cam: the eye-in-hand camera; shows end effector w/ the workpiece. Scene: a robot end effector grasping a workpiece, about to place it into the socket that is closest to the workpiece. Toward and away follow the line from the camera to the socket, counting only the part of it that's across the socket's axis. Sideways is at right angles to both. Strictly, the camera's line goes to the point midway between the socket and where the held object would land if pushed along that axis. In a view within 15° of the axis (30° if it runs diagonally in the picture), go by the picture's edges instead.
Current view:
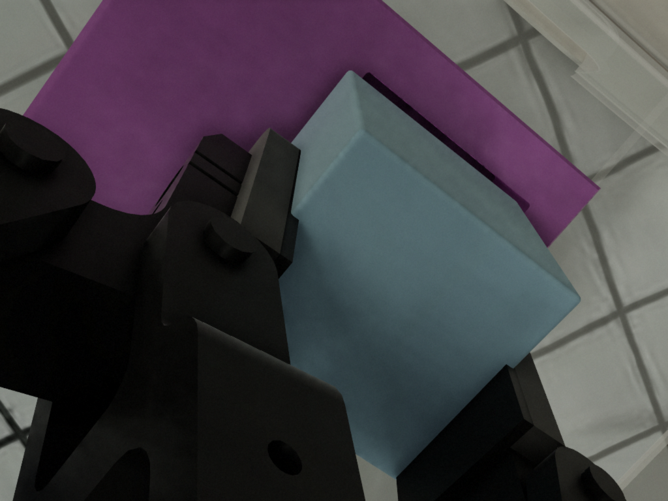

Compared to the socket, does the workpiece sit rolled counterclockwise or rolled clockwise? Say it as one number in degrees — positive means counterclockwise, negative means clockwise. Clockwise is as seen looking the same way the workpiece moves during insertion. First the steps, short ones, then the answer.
Across its leading end, its midline runs from [300, 296] to [437, 137]
Matched to the socket, that would run from [299, 295] to [438, 138]
So it's rolled about 1° counterclockwise
Final answer: 1
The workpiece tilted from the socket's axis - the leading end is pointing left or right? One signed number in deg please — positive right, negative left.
6
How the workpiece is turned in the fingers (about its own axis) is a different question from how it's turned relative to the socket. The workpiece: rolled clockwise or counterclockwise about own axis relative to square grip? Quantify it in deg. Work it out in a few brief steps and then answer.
Across its leading end, its midline runs from [300, 296] to [437, 137]
Square in the fingers, that would run from [302, 297] to [435, 136]
So it's rolled about 1° clockwise
Final answer: Clockwise, 1°
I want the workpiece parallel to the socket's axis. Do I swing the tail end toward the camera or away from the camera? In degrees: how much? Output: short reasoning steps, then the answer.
If it were straight, the workpiece would be seen about 18° from end-on
It's seen about 21° from end-on
Its tail end leans 21 - 18 = 3° away from the camera, so its leading end points toward the camera
Final answer: Toward, 3°
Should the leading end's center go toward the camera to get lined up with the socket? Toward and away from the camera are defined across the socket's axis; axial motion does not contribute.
No
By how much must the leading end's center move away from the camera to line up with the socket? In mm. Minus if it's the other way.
3.7
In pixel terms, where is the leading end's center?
[366, 220]
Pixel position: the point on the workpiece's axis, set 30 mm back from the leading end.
[379, 304]
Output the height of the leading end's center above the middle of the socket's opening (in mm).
5.1 mm
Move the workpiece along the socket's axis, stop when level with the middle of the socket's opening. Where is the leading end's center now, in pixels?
[362, 211]
